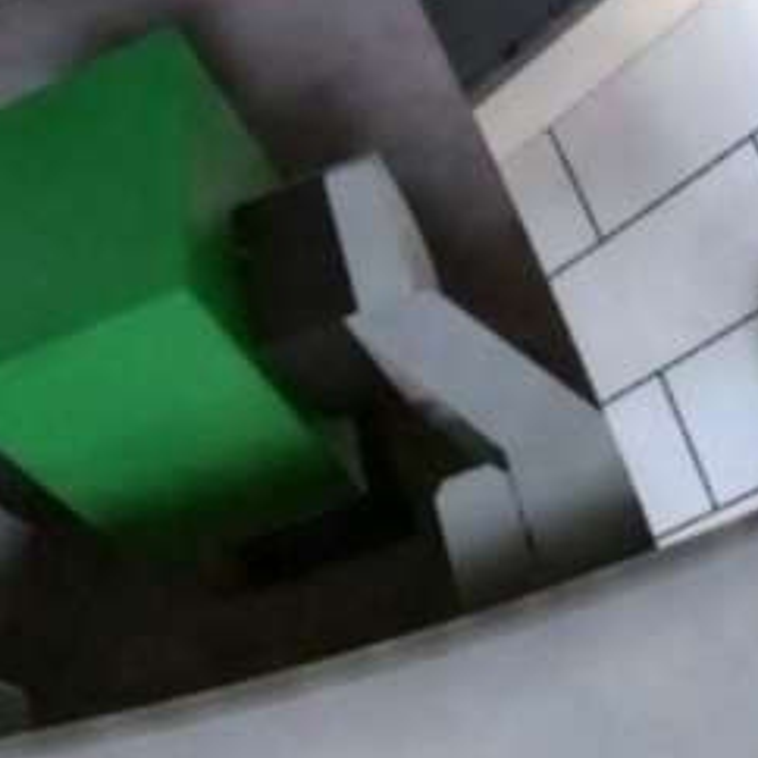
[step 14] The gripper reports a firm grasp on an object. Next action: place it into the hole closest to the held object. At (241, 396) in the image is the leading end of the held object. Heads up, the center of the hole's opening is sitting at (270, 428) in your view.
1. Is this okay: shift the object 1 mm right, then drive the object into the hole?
No. That move goes the wrong way. Swing the object's rear end 13° right and 18° down in the image, pivoting on its leading end. Turn it 4° counterclockwise, as seen from its rear end. Shift the object 1 mm left. Then guide it straight in.
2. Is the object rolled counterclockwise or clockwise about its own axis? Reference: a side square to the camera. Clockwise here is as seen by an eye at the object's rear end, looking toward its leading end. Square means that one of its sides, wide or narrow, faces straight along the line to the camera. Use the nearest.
clockwise
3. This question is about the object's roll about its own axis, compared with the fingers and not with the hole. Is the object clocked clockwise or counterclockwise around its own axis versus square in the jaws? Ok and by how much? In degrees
clockwise, 1°
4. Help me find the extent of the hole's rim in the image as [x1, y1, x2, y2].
[139, 261, 418, 602]
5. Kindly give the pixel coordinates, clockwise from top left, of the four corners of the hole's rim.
(139, 331), (322, 261), (418, 533), (215, 602)
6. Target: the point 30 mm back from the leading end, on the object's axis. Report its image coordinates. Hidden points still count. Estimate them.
(98, 236)
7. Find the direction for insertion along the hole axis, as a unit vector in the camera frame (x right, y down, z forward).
[0.26, 0.42, 0.87]
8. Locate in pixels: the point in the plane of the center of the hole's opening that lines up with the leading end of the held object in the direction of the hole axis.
(276, 429)
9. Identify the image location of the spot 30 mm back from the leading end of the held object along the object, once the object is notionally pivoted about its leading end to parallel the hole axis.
(154, 313)
